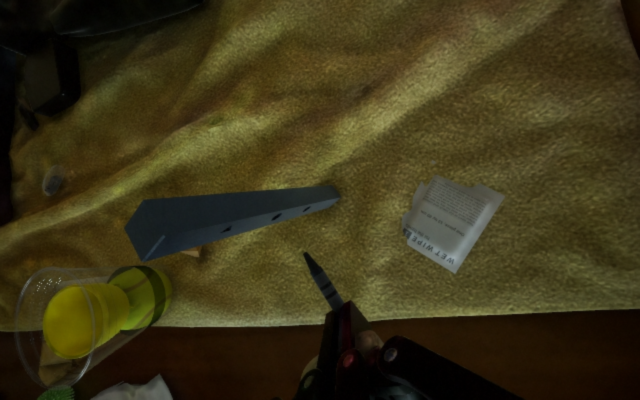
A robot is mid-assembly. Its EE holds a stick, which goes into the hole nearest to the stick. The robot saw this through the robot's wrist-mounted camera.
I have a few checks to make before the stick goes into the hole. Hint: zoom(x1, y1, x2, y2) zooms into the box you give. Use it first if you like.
zoom(230, 170, 360, 300)
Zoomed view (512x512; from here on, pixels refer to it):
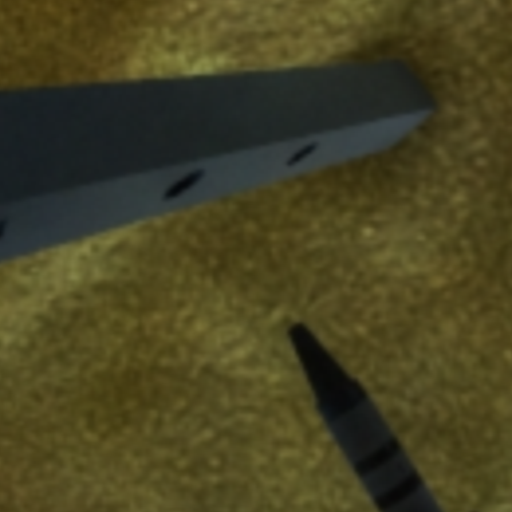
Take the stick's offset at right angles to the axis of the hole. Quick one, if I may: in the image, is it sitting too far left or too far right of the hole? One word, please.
right
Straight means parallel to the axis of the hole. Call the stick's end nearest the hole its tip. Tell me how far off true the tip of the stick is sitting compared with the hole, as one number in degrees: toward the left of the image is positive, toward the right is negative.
-2°
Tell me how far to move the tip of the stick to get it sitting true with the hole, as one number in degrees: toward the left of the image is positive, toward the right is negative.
2°
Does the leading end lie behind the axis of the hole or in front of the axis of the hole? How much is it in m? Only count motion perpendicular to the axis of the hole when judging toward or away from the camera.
Hard to tell from this view: somewhere between 0.0040 m in front and 0.0070 m behind. I'd look again from closer, or from another side.
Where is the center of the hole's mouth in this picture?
(183, 184)
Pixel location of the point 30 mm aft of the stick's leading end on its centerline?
(403, 499)
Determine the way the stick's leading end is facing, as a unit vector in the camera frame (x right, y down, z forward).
[-0.55, -0.82, 0.15]
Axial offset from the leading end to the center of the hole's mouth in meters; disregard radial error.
0.0278 m
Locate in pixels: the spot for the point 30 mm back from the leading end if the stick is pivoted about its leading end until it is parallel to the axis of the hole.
(410, 496)
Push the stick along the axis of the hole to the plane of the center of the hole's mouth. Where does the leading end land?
(190, 175)
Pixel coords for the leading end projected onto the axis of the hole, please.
(283, 331)
